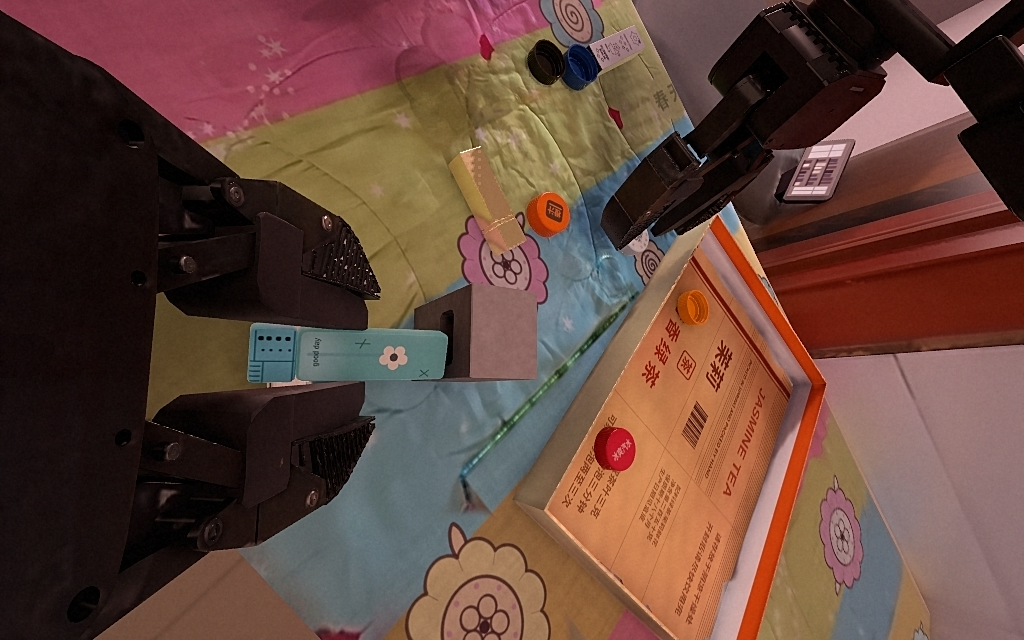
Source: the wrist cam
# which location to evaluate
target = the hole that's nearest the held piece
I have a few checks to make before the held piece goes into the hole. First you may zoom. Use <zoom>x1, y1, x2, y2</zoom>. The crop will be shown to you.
<zoom>270, 250, 510, 490</zoom>
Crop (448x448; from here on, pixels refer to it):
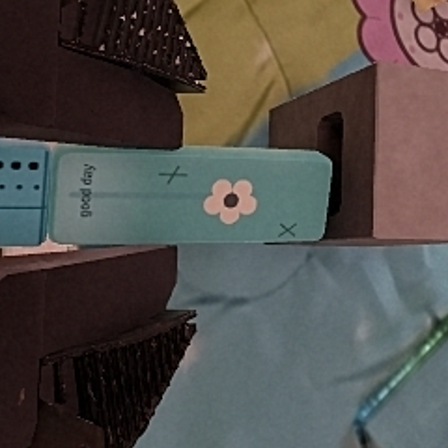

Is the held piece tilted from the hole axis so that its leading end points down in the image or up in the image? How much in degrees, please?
2° up

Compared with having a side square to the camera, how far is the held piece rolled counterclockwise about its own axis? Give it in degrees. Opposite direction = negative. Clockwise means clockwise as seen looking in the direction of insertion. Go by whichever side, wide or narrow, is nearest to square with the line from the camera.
-15

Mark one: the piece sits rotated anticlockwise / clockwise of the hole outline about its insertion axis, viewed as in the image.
clockwise

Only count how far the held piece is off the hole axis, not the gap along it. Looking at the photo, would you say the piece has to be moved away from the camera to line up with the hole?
Yes

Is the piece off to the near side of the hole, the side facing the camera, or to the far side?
near

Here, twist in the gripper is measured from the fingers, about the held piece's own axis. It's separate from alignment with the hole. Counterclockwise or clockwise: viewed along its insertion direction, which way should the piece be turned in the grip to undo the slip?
It should be turned counterclockwise in the grip.

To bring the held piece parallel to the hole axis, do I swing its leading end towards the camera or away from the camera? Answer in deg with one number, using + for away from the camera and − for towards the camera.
+2

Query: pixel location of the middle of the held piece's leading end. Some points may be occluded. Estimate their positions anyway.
(323, 195)

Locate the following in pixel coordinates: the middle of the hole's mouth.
(328, 164)

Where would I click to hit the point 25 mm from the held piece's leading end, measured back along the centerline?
(228, 194)

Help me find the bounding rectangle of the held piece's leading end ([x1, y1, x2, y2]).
[312, 151, 336, 241]

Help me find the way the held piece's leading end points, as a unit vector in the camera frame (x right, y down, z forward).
[0.86, 0.05, 0.51]

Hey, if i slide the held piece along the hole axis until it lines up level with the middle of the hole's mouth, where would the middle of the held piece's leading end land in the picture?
(329, 196)
